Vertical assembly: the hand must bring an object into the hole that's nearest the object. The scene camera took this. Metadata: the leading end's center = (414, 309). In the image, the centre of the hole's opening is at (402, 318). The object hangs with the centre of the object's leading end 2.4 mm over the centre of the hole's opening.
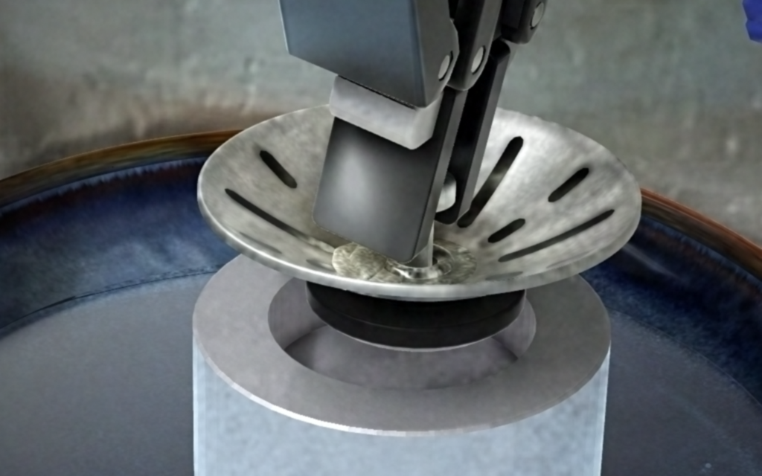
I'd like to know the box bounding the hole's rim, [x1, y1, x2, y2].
[267, 251, 536, 390]

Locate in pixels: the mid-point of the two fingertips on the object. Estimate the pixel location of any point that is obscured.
(389, 215)

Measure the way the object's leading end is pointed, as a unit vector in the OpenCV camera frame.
[-0.03, 0.90, 0.44]

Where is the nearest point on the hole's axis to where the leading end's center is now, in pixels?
(402, 307)

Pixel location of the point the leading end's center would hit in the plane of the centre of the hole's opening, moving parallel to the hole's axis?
(414, 320)

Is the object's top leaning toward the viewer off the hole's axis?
no

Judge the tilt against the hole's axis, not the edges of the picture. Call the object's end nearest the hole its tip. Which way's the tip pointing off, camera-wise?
Toward the camera.

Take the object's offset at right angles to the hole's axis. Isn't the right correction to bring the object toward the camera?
No
